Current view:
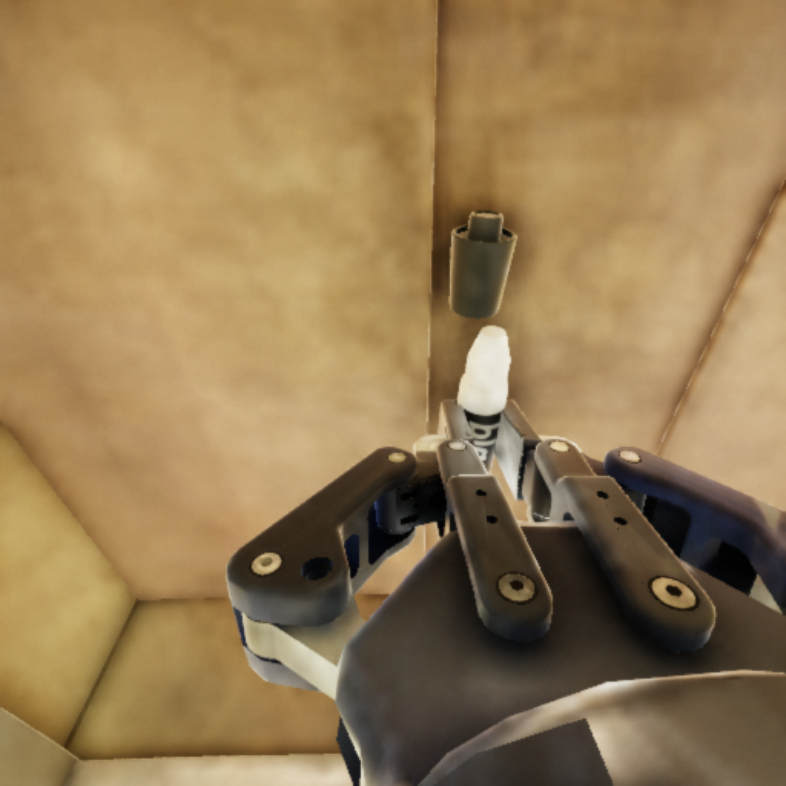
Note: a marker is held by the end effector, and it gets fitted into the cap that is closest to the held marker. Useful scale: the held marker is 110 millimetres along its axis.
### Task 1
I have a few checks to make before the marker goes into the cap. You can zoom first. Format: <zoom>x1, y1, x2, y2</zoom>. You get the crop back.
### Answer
<zoom>400, 250, 620, 470</zoom>
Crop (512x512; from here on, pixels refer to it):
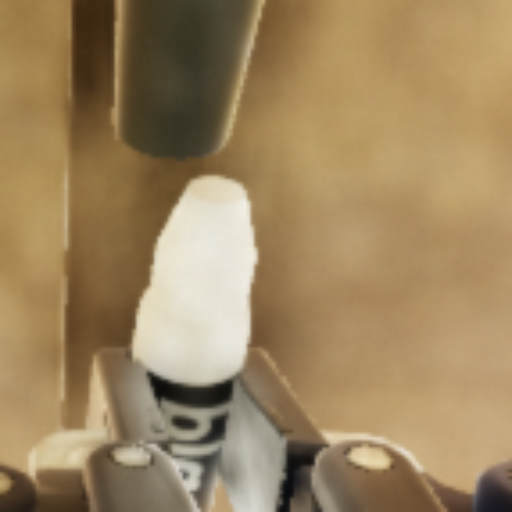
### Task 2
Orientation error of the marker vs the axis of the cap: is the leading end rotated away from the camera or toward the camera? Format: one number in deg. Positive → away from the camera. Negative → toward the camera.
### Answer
0
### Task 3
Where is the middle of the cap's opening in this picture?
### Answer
[170, 132]
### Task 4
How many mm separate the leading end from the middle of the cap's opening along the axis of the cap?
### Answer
8.9 mm
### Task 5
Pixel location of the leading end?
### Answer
[217, 190]
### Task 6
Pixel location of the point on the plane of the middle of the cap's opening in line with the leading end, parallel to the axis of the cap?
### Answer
[227, 132]
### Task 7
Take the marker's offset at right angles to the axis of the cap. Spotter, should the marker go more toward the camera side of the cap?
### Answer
Yes
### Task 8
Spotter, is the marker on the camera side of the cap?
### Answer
No
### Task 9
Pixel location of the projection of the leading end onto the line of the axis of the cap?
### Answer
[162, 190]
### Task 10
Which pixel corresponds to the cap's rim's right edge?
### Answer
[225, 139]
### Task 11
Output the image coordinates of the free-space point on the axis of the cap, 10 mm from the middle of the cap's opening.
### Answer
[161, 197]
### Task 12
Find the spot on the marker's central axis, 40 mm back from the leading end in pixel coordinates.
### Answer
[178, 404]
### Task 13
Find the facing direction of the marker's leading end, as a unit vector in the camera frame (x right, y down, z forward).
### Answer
[0.02, -0.80, -0.61]
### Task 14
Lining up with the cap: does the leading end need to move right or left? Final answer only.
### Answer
left
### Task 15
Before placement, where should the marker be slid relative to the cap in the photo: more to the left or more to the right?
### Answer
It should be slid more to the left.
